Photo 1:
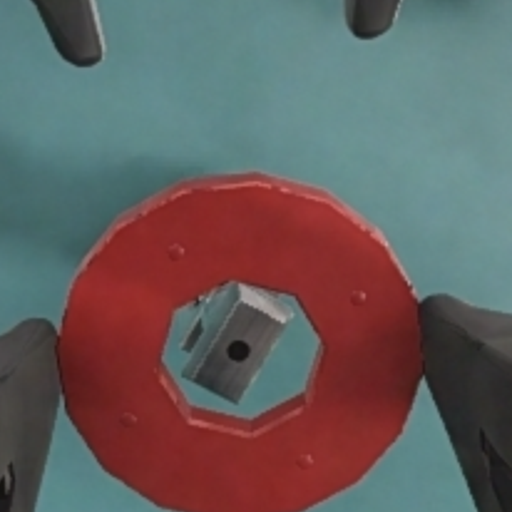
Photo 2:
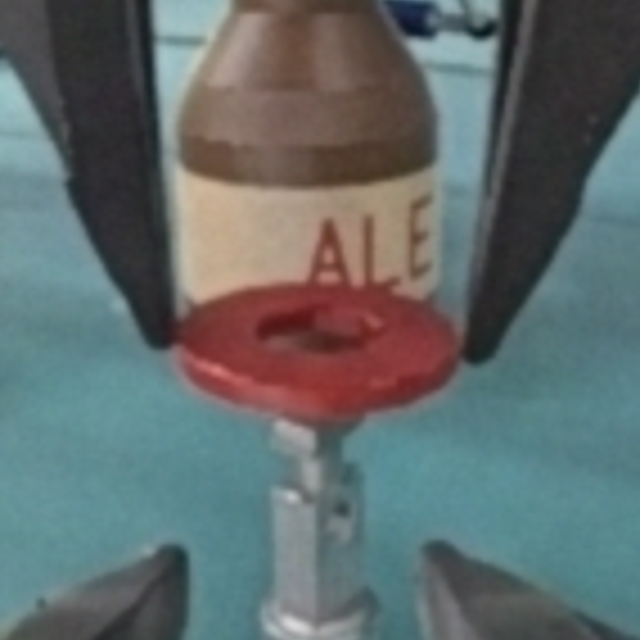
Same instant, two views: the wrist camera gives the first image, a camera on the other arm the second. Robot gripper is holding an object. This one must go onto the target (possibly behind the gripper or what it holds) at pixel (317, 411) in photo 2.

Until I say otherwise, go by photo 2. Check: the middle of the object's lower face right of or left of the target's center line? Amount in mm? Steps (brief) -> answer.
Leading end at (317, 357), target at (317, 411)
Gap along the axis ≈ 12.3 mm
Pushed straight on, it lands at (318, 428)
Its miss has a component of 0.5 px right
Scale that way ≈ 6.24 px/mm
Offset = 0.5 / 6.24 = 0.1 mm
Answer: right, 0.1 mm
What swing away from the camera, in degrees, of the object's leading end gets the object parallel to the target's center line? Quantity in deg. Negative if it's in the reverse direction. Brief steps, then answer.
If it were straight, the object would be seen about 65° from end-on
It's seen about 67° from end-on
Its back end leans 67 - 65 = 2° away from the camera, so its leading end points towards the camera
Answer: 2
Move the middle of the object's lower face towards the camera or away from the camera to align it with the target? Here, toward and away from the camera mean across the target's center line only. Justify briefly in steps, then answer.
Photo 2: leading end at (317, 357), target at (317, 411)
Photo 1: leading end at (240, 343), target at (238, 351)
Let g be the gap along the axis, d the offset away from photo 2's camera, and s the offset to the right in photo 2
s ≈ 0.1 mm
In photo 2 it looks 8.2 mm out along the axis: 0.89 g + 0.46 d = 8.2
In photo 1 it looks -0.9 mm out along the axis: 0.37 g + 0.93 d - 0.07 s = -0.9
Solving: g = 12.2 mm, d = -5.8 mm
Answer: away
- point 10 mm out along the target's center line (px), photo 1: (243, 380)
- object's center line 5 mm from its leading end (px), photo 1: (241, 360)
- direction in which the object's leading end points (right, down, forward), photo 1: [-0.05, -0.28, 0.96]
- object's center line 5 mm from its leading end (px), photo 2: (317, 327)
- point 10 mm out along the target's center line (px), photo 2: (316, 354)
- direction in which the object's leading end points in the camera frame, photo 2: [-0.02, 0.86, 0.51]
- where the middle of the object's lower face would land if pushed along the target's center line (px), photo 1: (234, 309)
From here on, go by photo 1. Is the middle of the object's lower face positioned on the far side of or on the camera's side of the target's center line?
camera's side
